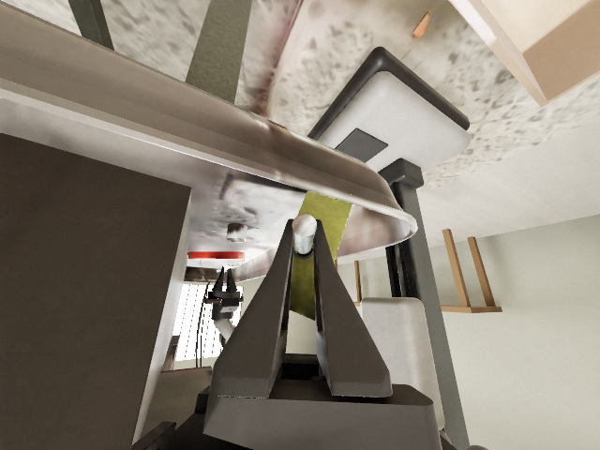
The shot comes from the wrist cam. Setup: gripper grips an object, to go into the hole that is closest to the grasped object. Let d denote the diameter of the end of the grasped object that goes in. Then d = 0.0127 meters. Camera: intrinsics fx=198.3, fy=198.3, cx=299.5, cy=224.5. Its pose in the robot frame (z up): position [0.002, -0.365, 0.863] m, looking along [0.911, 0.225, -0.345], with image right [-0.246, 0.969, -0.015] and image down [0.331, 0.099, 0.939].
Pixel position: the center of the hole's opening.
x=303, y=247

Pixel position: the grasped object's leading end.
x=303, y=246

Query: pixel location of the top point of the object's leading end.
x=303, y=238

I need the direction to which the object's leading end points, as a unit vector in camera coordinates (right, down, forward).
[0.00, 0.39, 0.92]

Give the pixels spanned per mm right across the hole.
1.3

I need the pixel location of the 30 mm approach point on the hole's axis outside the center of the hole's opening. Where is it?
x=300, y=235

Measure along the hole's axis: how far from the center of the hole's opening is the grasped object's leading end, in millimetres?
Unclear when looking along the axis: about 0 to 13 mm. A look from the side would help.

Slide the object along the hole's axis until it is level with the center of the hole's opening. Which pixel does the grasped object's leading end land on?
x=303, y=247

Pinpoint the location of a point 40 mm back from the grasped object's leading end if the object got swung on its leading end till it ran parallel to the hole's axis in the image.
x=298, y=228

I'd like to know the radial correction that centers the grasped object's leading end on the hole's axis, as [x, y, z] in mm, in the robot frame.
[-0.1, 0.2, 0.0]

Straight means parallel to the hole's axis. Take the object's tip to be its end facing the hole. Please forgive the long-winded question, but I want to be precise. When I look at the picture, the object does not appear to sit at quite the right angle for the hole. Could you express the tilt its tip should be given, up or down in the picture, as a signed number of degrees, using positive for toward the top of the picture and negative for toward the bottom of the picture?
+2°

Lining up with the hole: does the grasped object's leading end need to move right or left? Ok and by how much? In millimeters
Right, 0.2 mm

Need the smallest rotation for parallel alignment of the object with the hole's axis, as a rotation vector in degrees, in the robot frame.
[-1, 2, 5]
